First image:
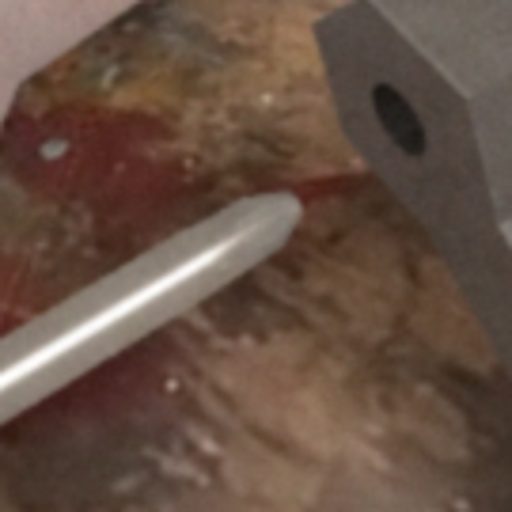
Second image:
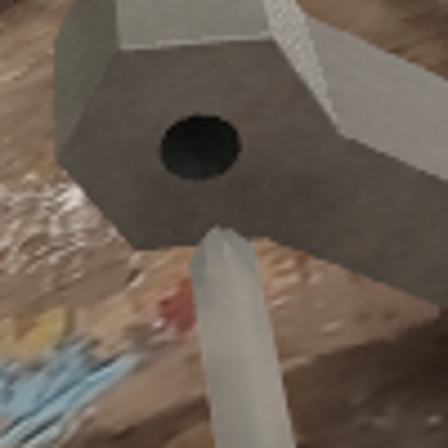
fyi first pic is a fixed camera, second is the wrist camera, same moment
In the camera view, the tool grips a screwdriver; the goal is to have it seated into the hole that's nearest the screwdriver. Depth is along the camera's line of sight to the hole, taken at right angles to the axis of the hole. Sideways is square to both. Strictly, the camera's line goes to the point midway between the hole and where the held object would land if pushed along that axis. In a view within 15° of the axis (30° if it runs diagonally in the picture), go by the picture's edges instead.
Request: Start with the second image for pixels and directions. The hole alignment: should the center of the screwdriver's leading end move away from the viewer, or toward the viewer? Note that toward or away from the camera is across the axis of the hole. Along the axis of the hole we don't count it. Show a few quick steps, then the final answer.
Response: The second image: leading end at (218, 235), hole at (199, 148)
The first image: leading end at (296, 201), hole at (398, 120)
Let g be the gap along the axis, d the offset away from the second image's camera, and s the offset to the right in the second image
s ≈ 0.3 mm
In the second image it looks 8.3 mm out along the axis: 0.51 g + 0.86 d = 8.3
In the first image it looks 11.7 mm out along the axis: 0.91 g + 0.37 d - 0.21 s = 11.7
Solving: g = 11.9 mm, d = 2.6 mm
=> Toward
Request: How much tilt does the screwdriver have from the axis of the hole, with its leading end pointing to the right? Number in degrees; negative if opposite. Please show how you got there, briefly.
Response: Leading end at (218, 235)
20 mm back along its center line: (241, 371)
If it were straight, that would be at (242, 369)
The difference has a component of 0.9 px to the left
At about 12.61 px/mm, that's 0.9 / 12.61 = 0.1 mm
Its back end leans asin(0.1 / 20) = 0° that way
=> 0
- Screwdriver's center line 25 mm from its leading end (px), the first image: (56, 347)
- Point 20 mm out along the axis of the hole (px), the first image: (219, 226)
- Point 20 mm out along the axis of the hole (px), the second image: (219, 262)
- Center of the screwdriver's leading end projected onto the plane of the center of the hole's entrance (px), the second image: (206, 169)
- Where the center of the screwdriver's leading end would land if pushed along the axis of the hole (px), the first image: (399, 139)
